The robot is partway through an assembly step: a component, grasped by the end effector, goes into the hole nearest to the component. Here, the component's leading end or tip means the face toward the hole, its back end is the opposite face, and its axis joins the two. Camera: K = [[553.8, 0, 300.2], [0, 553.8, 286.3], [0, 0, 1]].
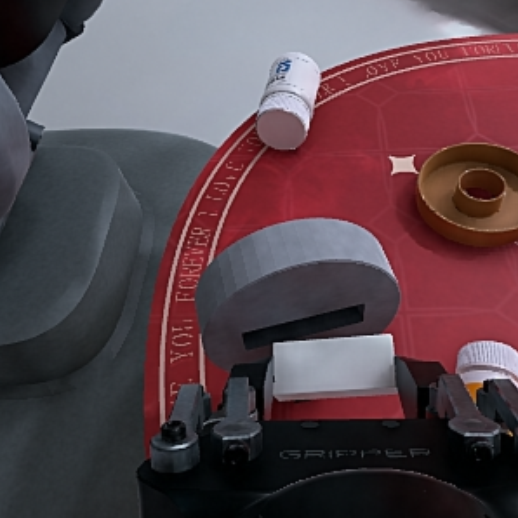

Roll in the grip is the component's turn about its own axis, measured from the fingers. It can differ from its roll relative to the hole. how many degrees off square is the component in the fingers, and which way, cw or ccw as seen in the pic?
10° ccw

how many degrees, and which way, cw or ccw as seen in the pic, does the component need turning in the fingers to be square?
10° cw

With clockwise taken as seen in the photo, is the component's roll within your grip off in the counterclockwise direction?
Yes

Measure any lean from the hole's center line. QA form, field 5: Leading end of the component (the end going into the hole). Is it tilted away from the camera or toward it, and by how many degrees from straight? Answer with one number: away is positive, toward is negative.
-8°

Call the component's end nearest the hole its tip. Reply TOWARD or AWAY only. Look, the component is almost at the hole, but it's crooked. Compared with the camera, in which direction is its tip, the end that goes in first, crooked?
TOWARD

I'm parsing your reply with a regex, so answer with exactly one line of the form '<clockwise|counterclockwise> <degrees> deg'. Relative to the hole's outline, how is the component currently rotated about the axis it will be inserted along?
counterclockwise 10 deg

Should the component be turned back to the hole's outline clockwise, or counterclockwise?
clockwise

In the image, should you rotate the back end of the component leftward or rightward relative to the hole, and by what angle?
Rightward, 16°

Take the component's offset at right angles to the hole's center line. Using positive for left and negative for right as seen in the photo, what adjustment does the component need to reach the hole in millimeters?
+9.6 mm

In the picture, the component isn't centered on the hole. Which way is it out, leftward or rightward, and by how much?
Rightward, 9.6 mm

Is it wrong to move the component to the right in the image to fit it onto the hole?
Yes
